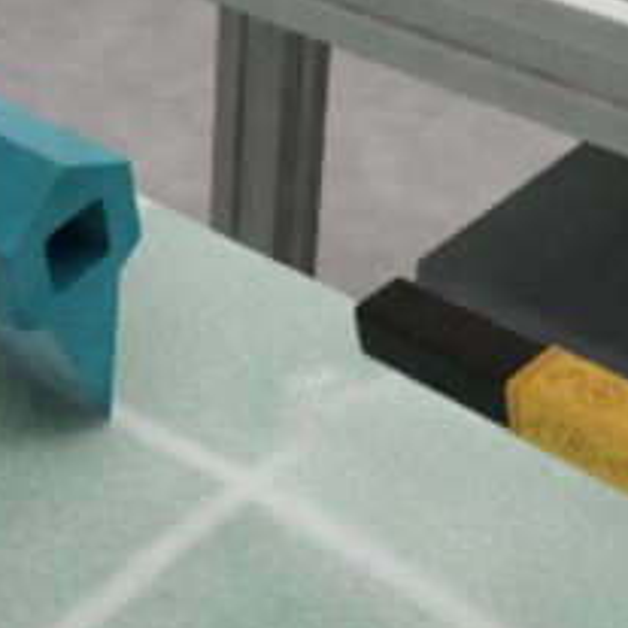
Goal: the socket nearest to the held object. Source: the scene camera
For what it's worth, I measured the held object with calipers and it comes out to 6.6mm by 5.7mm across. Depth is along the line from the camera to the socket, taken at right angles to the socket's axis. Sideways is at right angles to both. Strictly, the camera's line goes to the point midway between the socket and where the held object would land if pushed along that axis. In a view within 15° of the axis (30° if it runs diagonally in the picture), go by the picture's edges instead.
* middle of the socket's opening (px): (78, 245)
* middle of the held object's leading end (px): (377, 312)
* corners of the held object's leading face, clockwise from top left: (348, 305), (397, 270), (405, 319), (356, 355)
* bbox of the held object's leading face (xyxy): [348, 270, 405, 355]
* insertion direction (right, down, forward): [-0.76, -0.29, 0.59]
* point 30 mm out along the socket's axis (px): (324, 375)
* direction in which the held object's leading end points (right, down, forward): [-0.64, -0.21, 0.74]
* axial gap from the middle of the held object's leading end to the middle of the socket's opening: 29.1 mm
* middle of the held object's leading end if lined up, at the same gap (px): (316, 371)
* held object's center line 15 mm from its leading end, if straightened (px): (521, 382)
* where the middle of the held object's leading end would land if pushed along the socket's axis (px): (140, 197)

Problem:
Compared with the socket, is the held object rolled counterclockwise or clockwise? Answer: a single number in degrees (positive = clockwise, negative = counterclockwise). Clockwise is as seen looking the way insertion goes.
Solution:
+2

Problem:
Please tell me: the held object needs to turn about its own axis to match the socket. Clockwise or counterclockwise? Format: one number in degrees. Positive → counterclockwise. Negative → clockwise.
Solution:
+2

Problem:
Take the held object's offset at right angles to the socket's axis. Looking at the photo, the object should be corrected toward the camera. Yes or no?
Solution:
Yes

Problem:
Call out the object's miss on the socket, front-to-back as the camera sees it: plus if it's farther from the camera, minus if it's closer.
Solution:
+5.7 mm

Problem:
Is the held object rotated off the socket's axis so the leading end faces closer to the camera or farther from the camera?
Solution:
farther

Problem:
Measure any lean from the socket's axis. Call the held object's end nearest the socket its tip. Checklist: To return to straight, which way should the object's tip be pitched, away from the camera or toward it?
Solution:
The tip should be pitched 12° toward the camera.
